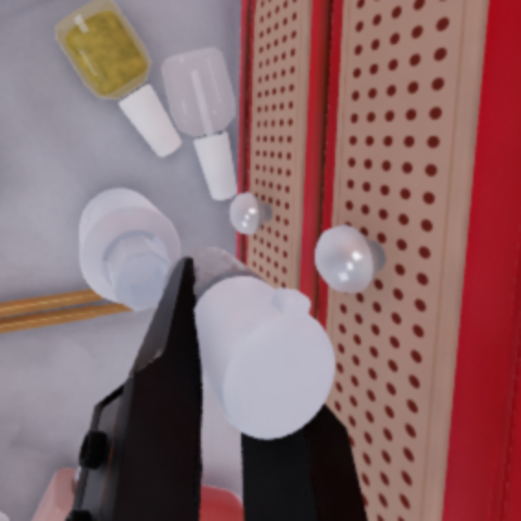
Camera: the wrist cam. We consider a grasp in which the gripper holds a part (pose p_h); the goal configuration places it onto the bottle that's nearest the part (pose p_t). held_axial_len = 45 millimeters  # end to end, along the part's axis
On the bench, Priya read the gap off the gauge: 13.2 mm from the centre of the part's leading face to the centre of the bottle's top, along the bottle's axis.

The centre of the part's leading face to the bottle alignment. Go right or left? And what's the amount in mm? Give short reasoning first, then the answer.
Leading end at (202, 287), bottle at (144, 281)
Gap along the axis ≈ 13.2 mm
Pushed straight on, it lands at (190, 271)
Its miss has a component of 46.2 px right
Scale that way ≈ 3.04 px/mm
Offset = 46.2 / 3.04 = 15.2 mm
=> Left, 15.2 mm
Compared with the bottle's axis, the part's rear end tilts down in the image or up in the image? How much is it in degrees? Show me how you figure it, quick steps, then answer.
Leading end at (202, 287)
30 mm back along its center line: (247, 338)
If it were straight, that would be at (246, 340)
The difference has a component of 2.7 px up in the image
At about 4.35 px/mm, that's 2.7 / 4.35 = 0.6 mm
Its rear end leans asin(0.6 / 30) = 1° that way, so its leading end points down in the image
=> Up, 1 deg
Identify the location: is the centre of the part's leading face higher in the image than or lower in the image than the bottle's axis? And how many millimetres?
Higher, 1.4 mm
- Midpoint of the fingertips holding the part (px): (221, 274)
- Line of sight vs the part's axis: 28 deg
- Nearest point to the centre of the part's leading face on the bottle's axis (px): (152, 298)
